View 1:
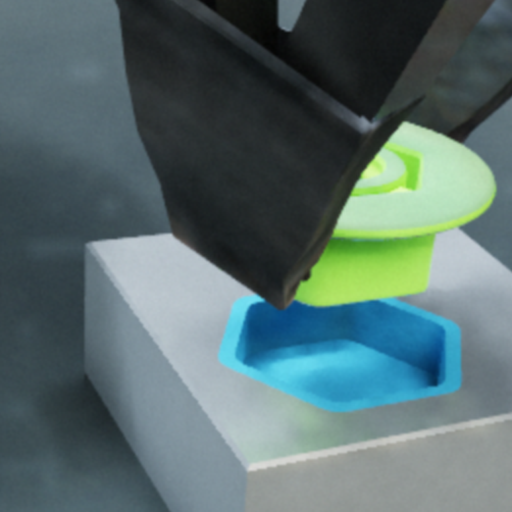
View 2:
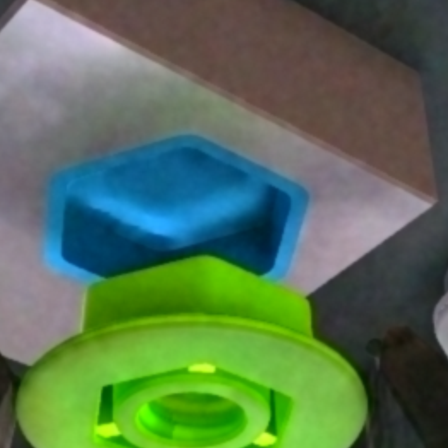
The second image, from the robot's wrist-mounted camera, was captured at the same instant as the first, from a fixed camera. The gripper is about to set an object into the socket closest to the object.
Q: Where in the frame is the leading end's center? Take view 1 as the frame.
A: (325, 256)
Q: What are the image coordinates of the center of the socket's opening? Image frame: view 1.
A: (343, 342)
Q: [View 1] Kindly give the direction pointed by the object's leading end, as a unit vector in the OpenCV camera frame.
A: [-0.12, 0.87, 0.47]
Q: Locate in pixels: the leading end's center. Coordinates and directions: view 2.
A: (191, 325)
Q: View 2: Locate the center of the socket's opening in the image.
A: (173, 228)
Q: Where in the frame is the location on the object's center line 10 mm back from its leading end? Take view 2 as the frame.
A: (191, 404)
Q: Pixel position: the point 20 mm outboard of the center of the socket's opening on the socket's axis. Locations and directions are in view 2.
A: (174, 379)
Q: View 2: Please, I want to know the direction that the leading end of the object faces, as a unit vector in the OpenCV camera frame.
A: [0.00, -0.81, 0.59]
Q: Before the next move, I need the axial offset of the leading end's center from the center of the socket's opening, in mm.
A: 11.4
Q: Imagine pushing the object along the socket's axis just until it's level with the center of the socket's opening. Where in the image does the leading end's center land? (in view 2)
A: (190, 243)
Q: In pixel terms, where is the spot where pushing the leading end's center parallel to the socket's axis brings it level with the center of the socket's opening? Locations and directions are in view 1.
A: (316, 341)
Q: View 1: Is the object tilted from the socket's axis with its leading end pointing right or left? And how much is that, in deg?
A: 0°
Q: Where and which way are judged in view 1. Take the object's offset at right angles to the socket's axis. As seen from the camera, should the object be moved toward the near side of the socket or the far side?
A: far
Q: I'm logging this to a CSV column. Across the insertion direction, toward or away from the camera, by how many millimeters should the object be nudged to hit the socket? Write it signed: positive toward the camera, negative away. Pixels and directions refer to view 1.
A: -0.6
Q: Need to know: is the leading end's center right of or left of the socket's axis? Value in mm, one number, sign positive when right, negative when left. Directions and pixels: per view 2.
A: 1.9
